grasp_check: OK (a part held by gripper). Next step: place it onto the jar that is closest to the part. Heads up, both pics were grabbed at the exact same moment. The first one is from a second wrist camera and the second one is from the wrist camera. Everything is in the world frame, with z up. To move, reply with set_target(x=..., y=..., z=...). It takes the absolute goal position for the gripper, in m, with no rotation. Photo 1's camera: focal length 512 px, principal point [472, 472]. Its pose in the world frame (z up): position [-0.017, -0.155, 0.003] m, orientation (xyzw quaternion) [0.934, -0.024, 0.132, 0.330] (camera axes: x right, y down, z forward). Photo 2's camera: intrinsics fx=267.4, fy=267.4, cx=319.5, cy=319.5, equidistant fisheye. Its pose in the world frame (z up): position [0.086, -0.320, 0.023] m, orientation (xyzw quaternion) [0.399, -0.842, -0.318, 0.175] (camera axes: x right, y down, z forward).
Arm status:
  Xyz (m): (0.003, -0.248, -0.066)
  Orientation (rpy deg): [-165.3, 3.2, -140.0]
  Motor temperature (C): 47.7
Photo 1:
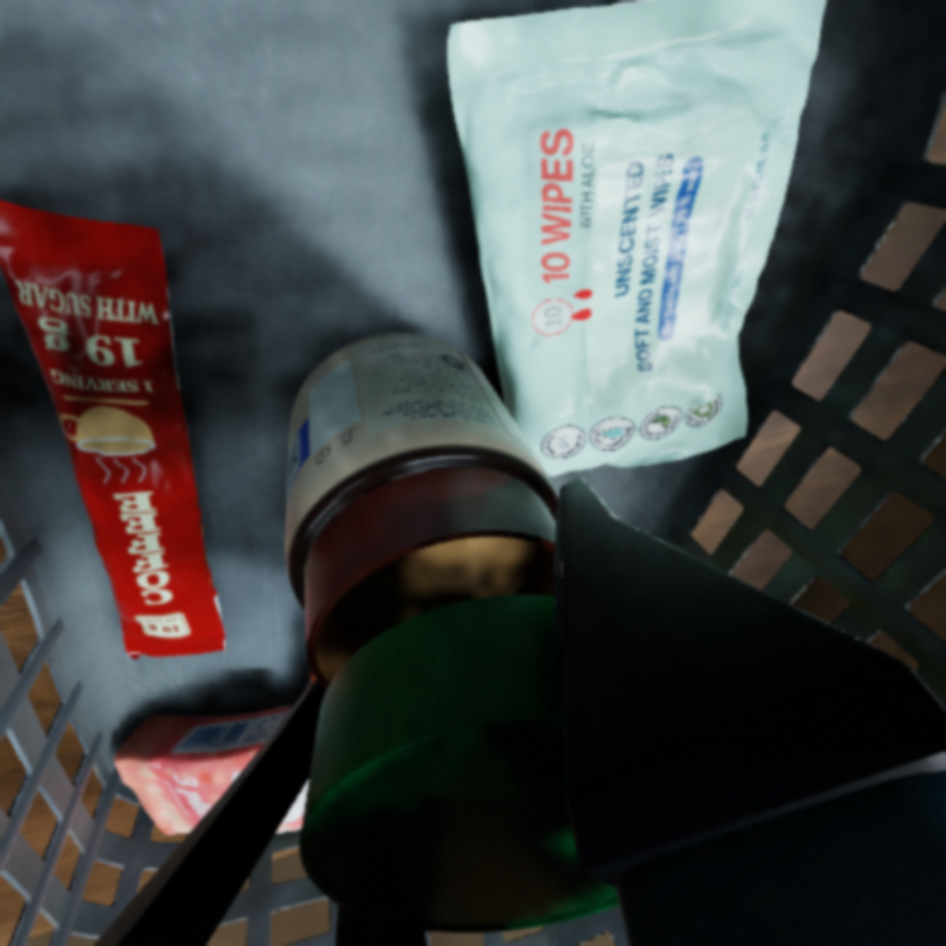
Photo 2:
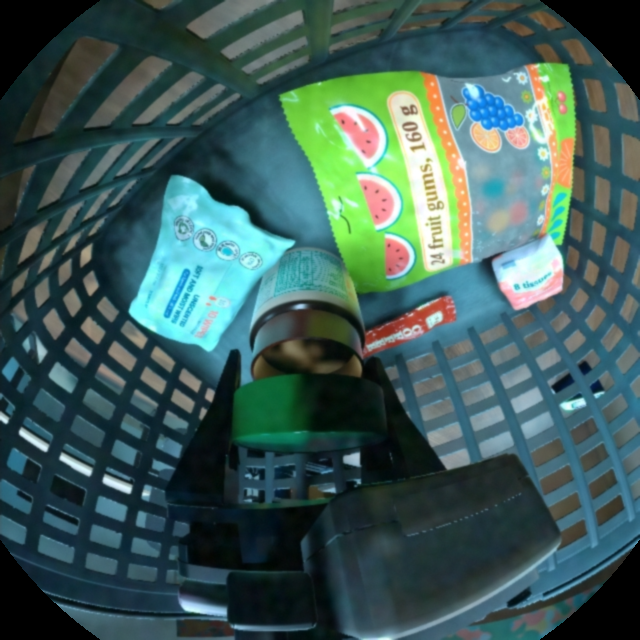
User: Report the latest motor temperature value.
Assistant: 47.7 C

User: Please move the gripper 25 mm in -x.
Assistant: set_target(x=-0.022, y=-0.248, z=-0.066)
